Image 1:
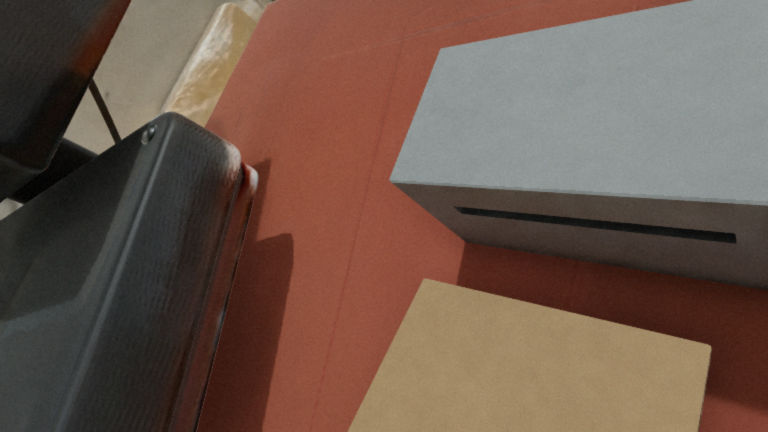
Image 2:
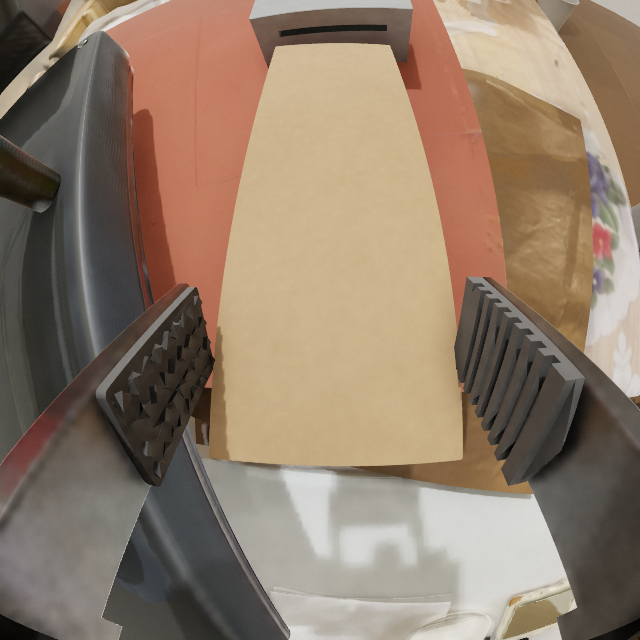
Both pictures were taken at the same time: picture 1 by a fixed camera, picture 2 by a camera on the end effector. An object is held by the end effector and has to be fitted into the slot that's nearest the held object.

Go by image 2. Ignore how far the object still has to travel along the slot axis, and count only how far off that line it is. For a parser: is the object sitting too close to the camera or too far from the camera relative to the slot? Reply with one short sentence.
It is too close to the camera.
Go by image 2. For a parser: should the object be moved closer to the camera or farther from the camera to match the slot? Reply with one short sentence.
It should be moved farther from the camera.
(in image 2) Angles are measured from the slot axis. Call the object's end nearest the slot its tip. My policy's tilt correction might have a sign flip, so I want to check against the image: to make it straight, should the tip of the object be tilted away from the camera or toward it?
The tip should be tilted toward the camera.
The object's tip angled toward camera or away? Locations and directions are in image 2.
away
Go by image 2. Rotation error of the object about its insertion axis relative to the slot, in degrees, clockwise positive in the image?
+4
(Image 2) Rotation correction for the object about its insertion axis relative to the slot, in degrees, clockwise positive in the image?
-4
